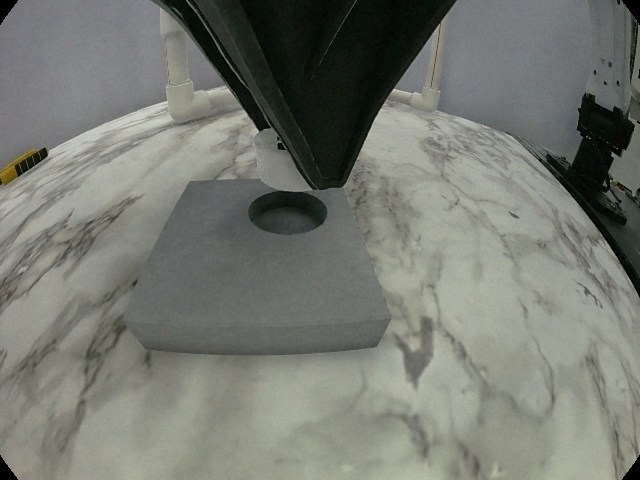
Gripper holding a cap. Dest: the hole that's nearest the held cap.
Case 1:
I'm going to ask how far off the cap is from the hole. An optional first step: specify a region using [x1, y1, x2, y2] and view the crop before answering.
[190, 110, 380, 300]
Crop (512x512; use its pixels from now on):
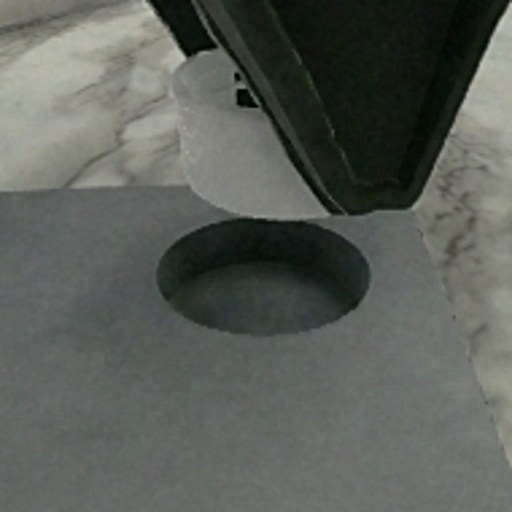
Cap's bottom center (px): [292, 168]
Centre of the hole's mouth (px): [263, 268]
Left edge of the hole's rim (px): [157, 267]
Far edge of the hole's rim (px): [266, 216]
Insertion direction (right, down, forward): [-0.08, 0.77, 0.63]
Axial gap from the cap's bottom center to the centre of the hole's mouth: 15 mm
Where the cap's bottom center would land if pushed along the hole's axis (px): [288, 261]

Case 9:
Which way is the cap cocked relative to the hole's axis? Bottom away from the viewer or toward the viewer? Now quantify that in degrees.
2 degrees away

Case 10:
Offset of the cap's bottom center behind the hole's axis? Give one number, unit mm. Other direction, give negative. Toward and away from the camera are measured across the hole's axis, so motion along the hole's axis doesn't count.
2

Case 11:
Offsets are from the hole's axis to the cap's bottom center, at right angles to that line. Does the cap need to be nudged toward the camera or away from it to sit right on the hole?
Toward it

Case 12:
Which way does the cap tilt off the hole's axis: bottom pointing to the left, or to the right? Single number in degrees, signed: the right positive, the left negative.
3

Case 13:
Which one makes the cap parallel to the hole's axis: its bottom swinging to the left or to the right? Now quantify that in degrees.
3 degrees left

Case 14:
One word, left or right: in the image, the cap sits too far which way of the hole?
right
